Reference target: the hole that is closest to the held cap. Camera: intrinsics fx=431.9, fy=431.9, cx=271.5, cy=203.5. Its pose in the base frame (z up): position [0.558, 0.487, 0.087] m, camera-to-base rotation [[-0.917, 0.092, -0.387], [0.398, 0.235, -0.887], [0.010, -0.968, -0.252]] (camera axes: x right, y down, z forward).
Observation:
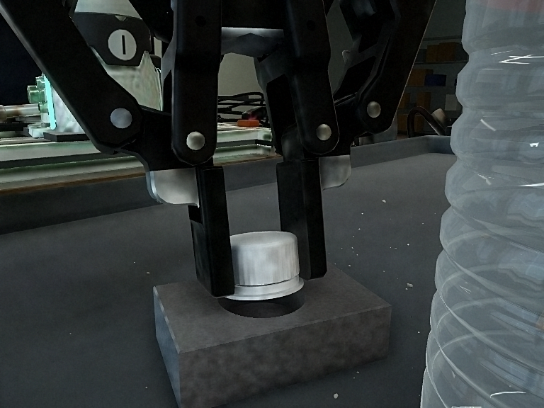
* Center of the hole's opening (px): [261, 295]
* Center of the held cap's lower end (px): [261, 288]
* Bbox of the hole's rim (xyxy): [217, 277, 305, 318]
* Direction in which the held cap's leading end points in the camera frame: [0.08, 0.99, 0.09]
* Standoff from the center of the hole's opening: 3.0 mm
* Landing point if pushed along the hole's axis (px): [261, 296]
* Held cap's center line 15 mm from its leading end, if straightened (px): [261, 243]
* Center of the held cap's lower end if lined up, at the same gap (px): [261, 287]

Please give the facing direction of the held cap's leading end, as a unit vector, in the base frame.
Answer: [-0.02, 0.18, -0.98]

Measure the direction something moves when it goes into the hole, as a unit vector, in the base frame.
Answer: [0.00, 0.00, -1.00]

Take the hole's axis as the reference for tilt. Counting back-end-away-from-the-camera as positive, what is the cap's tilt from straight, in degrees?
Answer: 9 degrees

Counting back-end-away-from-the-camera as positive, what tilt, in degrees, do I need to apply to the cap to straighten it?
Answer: -9 degrees

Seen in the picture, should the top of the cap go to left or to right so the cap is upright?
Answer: right

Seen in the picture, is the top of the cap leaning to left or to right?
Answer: left

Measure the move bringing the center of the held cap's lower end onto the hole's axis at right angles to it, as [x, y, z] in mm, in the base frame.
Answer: [-0.5, -0.6, 0.0]
